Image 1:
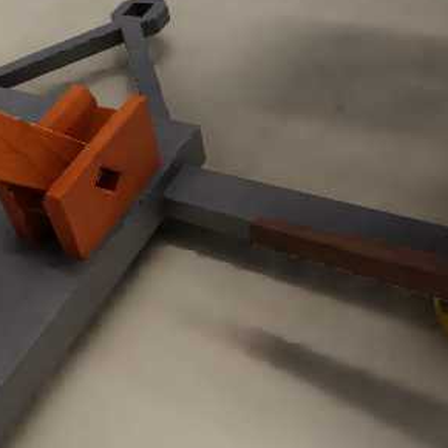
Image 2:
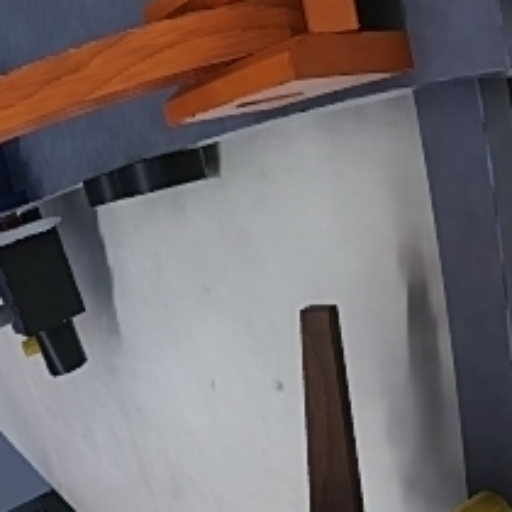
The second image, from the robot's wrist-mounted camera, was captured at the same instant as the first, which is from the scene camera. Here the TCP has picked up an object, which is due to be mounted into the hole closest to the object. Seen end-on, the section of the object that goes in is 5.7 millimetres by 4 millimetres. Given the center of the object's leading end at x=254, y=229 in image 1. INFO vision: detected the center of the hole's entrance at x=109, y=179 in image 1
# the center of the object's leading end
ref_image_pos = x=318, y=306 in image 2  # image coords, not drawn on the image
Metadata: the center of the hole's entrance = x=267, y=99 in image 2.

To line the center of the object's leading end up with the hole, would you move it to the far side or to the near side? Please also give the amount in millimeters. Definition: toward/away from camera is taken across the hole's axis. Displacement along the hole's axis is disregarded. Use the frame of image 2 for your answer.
near side, 2 mm
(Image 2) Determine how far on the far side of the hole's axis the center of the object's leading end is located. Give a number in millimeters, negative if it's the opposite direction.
2
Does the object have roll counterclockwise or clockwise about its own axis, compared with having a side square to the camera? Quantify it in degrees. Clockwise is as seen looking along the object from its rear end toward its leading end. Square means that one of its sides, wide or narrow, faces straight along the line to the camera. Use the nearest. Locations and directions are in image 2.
Hard to tell from this view: somewhere between 11° counterclockwise and 42° counterclockwise. A closer look or another angle would help.
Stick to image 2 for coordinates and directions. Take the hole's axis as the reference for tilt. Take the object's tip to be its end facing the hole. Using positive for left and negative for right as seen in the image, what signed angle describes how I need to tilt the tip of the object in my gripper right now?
7°
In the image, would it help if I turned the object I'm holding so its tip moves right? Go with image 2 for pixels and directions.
No
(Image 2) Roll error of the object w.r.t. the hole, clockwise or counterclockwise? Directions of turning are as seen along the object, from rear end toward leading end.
counterclockwise
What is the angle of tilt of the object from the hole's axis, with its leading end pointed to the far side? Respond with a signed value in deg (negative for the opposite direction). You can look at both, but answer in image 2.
2
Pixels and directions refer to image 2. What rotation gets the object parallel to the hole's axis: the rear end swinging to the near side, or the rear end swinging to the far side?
far side
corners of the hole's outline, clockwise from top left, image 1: x=102, y=165, x=123, y=171, x=116, y=193, x=96, y=187
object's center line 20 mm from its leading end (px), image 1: x=371, y=258
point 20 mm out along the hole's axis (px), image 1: x=195, y=203
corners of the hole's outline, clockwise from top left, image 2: x=235, y=105, x=298, y=91, x=299, y=93, x=238, y=107
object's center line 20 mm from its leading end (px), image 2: x=329, y=428
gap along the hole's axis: 32 mm
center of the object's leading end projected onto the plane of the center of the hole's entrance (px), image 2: x=272, y=99
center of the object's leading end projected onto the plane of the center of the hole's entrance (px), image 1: x=109, y=187
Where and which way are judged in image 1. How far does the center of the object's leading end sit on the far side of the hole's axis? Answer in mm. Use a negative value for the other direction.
1
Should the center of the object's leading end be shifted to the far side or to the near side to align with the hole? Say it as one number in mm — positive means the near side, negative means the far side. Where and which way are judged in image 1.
1
